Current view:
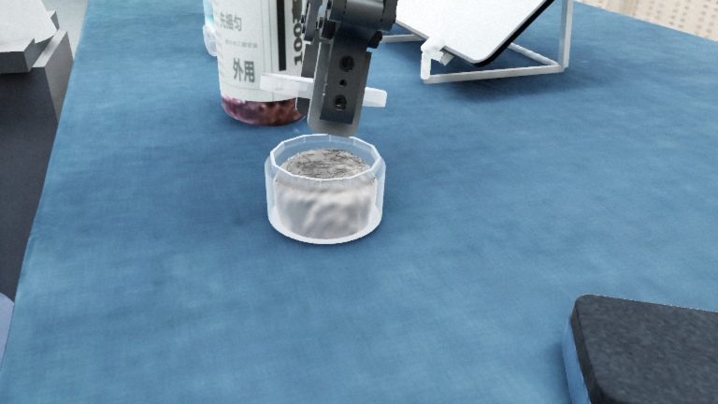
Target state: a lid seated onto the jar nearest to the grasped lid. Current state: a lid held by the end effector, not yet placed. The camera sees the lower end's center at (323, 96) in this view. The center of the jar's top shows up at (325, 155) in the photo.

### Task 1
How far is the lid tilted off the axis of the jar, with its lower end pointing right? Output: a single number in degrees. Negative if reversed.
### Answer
-7
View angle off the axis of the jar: 65 deg
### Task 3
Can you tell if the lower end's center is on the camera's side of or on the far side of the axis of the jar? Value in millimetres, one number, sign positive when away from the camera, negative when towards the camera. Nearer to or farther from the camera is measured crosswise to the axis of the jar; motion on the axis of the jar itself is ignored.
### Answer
10.4
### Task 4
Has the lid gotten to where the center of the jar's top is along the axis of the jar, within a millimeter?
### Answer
No
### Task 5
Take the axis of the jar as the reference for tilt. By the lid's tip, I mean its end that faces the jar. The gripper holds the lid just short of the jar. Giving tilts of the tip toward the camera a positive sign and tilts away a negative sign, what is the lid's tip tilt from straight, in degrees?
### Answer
+16°
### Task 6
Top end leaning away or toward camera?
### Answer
away
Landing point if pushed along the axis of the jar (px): (322, 146)
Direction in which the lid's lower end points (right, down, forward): [-0.15, 0.96, 0.23]
